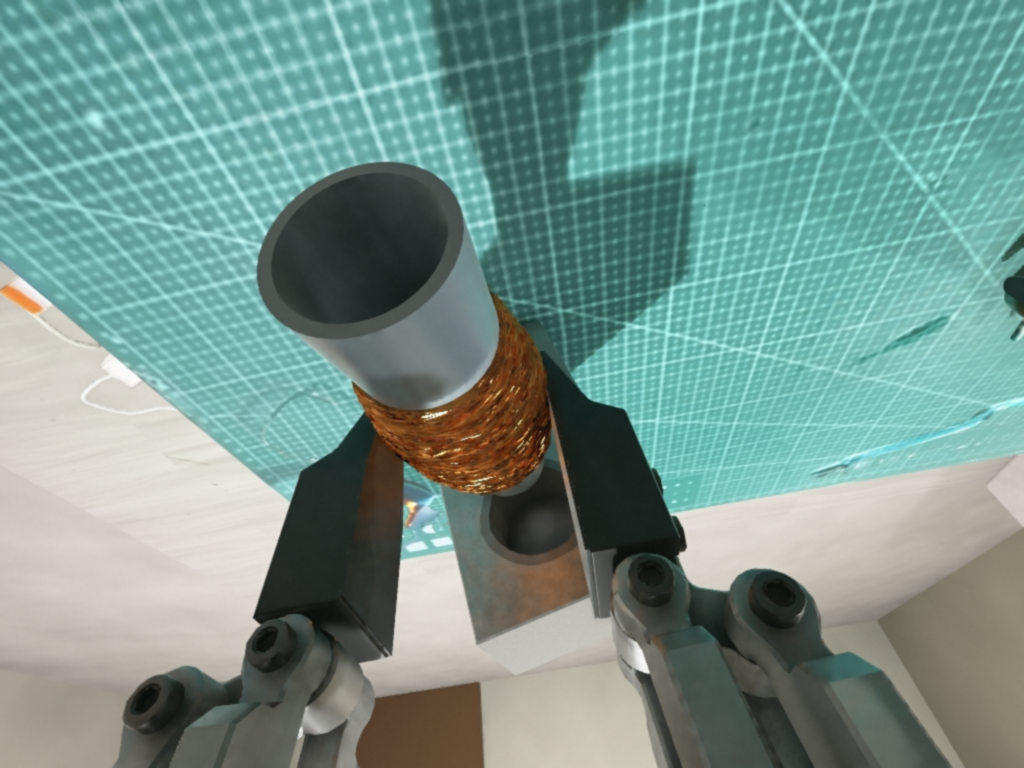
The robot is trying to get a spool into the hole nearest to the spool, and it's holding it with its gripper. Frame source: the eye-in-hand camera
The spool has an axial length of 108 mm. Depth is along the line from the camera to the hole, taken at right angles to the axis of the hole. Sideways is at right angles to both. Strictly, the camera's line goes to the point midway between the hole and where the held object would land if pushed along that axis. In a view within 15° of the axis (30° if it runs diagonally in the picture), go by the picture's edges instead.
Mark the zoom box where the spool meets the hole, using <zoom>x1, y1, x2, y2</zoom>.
<zoom>190, 160, 720, 690</zoom>
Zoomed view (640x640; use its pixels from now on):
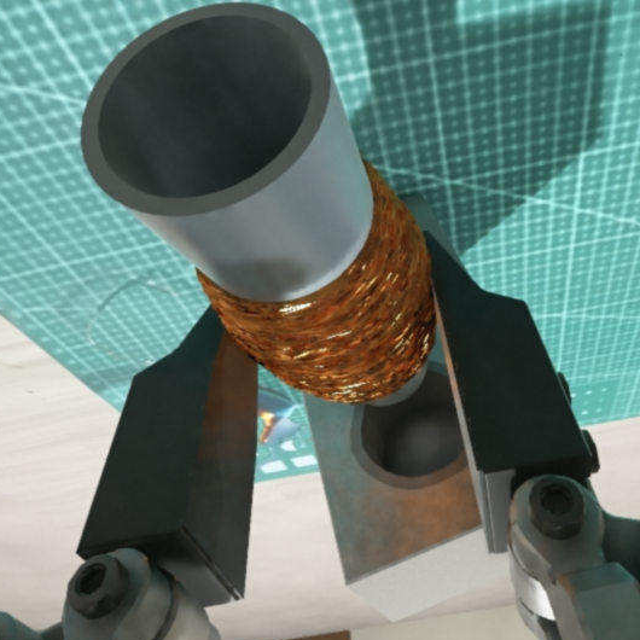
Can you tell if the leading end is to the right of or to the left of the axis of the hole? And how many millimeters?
left, 1.2 mm
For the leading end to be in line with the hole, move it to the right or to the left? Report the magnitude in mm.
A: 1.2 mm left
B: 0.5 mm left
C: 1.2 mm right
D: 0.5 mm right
C
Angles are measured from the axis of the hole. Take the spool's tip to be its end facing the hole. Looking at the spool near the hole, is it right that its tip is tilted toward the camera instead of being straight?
No
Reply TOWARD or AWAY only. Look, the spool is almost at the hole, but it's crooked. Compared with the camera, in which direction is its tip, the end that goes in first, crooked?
AWAY
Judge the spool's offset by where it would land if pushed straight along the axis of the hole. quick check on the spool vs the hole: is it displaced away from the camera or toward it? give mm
away from the camera, 17.4 mm
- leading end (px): [382, 360]
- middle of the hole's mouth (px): [415, 420]
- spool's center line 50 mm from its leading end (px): [342, 300]
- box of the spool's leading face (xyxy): [338, 316, 427, 405]
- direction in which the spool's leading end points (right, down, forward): [0.14, 0.38, 0.91]
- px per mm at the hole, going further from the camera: 3.5
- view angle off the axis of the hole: 28 deg
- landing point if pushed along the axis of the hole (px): [387, 371]
